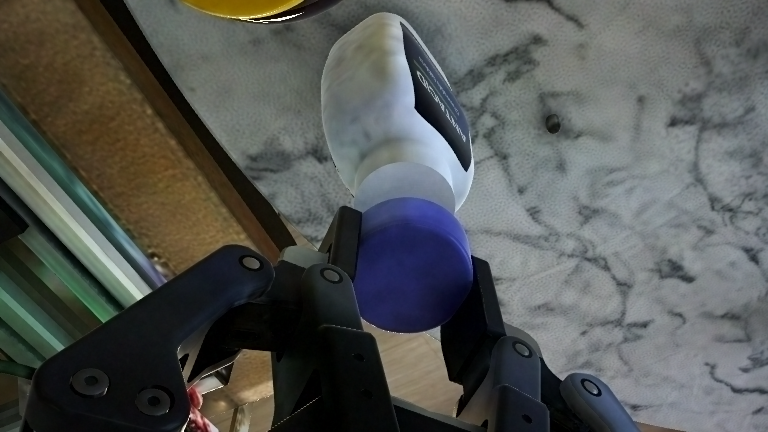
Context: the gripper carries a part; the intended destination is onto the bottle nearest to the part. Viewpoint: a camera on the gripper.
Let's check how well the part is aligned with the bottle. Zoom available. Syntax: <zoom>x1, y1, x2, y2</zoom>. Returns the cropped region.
<zoom>290, 110, 510, 330</zoom>
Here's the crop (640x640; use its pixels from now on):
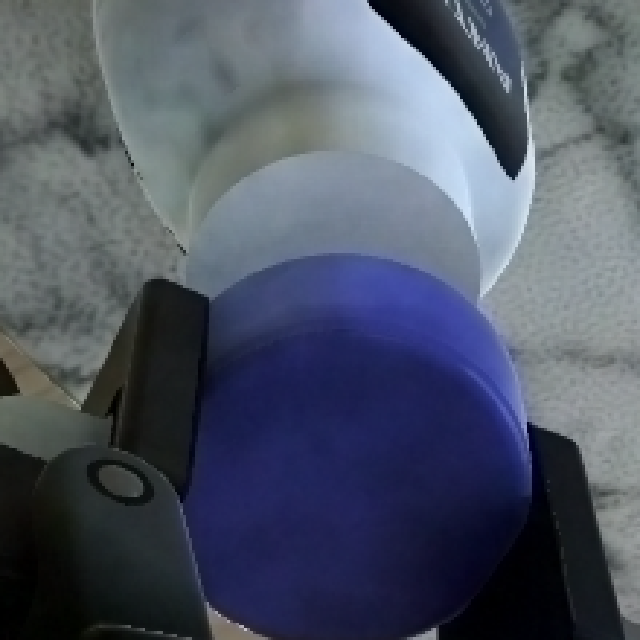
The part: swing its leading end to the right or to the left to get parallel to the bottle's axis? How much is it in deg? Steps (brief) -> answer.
Leading end at [338, 420]
10 mm back along its center line: [340, 470]
If it were straight, that would be at [342, 479]
The difference has a component of 0.6 px to the left
At about 9.79 px/mm, that's 0.6 / 9.79 = 0.1 mm
Its back end leans asin(0.1 / 10) = 1° that way, so its leading end points to the right
Answer: 1° left
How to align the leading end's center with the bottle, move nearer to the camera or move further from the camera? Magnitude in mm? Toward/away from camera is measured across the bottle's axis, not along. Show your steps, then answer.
Leading end at [338, 420], bottle at [333, 284]
Gap along the axis ≈ 24.2 mm
Pushed straight on, it lands at [330, 297]
Its miss has a component of 13.0 px further from the camera
Scale that way ≈ 7.13 px/mm
Offset = 13.0 / 7.13 = 1.8 mm
Answer: 1.8 mm nearer
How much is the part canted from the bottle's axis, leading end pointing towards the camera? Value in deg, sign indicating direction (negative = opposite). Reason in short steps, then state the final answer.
If it were straight, the part would be seen about 37° from end-on
It's seen about 31° from end-on
Its back end leans 37 - 31 = 6° nearer to the camera, so its leading end points further from the camera
Answer: -6
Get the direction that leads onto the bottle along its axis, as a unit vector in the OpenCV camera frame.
[-0.01, -0.55, 0.84]
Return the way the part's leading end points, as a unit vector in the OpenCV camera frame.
[0.01, -0.46, 0.89]
